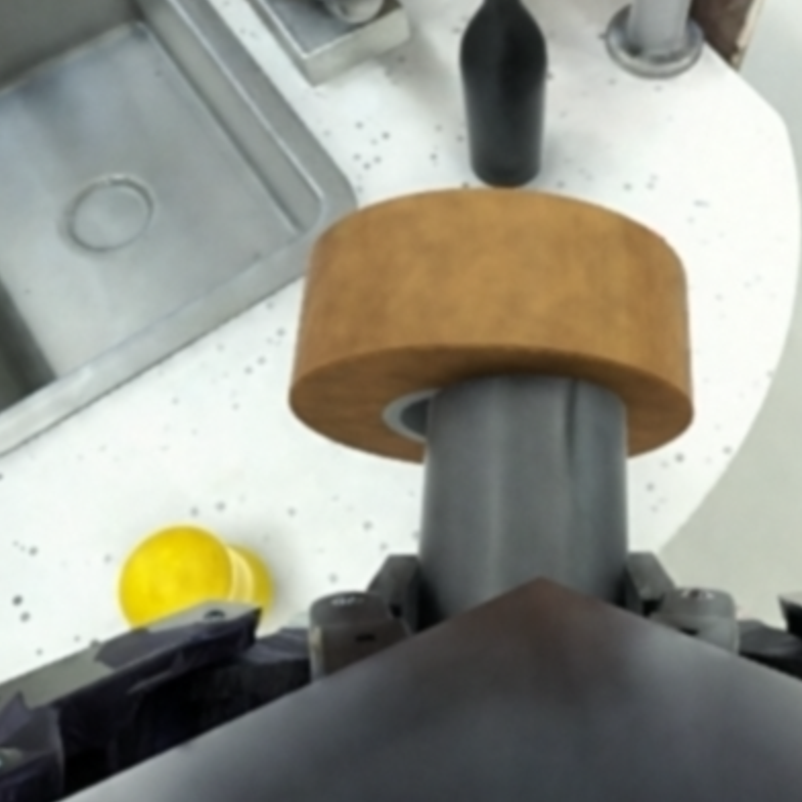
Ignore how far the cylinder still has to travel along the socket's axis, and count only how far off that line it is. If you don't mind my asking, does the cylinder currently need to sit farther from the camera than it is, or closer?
farther
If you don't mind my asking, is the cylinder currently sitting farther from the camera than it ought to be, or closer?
closer
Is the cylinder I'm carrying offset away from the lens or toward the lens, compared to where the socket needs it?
It's offset toward the lens.
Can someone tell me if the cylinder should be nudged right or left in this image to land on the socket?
It should be nudged left.
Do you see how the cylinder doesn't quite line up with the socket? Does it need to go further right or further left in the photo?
It needs to go further left.
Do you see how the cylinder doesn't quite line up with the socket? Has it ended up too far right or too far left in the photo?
It's ended up too far right.
